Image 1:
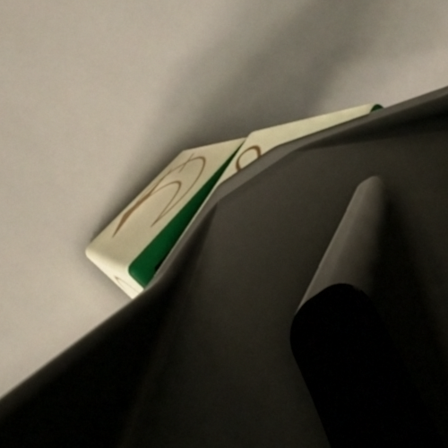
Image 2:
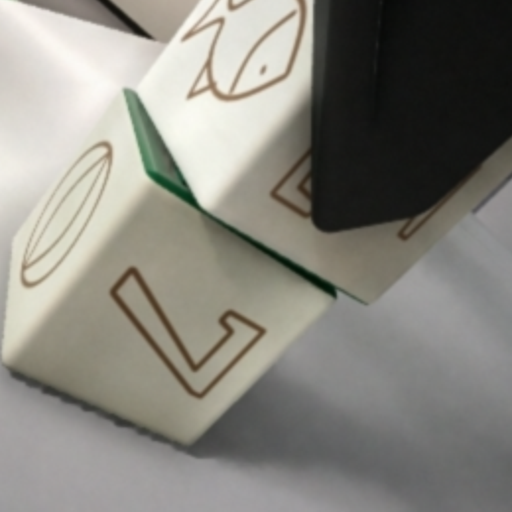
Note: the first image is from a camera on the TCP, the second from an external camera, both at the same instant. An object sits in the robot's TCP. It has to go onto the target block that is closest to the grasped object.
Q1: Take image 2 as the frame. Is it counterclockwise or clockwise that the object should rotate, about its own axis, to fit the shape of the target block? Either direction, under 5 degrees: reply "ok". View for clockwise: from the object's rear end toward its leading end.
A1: clockwise
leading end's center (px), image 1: x=268, y=253
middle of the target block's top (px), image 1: x=251, y=260
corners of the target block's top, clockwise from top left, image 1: x=251, y=133, x=349, y=252, x=252, y=394, x=122, y=271
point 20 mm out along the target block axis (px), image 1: x=328, y=276
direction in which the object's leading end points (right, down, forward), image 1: [-0.53, 0.08, 0.85]
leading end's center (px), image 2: x=246, y=198
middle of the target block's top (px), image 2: x=226, y=182
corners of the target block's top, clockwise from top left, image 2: x=122, y=80, x=276, y=189, x=345, y=300, x=148, y=171
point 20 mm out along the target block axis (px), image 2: x=335, y=54
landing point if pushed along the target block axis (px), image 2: x=245, y=199
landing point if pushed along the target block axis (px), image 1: x=267, y=253
